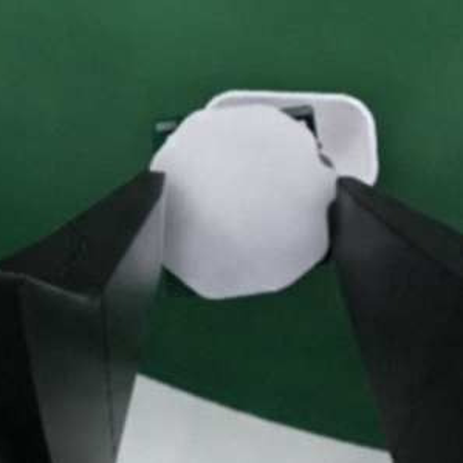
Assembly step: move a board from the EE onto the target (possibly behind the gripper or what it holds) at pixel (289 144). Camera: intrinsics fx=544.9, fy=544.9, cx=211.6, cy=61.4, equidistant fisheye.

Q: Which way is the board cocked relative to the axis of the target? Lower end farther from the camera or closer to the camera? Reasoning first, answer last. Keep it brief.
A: Lower end at x=242, y=199
10 mm back along its center line: x=248, y=199
If it were straight, that would be at x=244, y=188
The difference has a component of 9.0 px closer to the camera
At about 4.95 px/mm, that's 9.0 / 4.95 = 1.8 mm
Its top leans asin(1.8 / 10) = 10° that way, so its lower end points farther from the camera
Answer: Farther
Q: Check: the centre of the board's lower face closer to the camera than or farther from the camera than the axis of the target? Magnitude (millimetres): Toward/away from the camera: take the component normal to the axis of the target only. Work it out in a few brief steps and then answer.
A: Lower end at x=242, y=199, target at x=289, y=144
Gap along the axis ≈ 7.4 mm
Pushed straight on, it lands at x=240, y=206
Its miss has a component of 73.4 px closer to the camera
Scale that way ≈ 4.16 px/mm
Offset = 73.4 / 4.16 = 17.6 mm
Answer: Closer, 17.6 mm
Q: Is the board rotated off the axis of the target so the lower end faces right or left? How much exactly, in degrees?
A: Left, 8°
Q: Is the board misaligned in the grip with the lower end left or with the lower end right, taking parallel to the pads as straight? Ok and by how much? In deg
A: Left, 1°
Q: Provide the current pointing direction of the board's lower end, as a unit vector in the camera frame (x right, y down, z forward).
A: [-0.07, 0.25, 0.96]
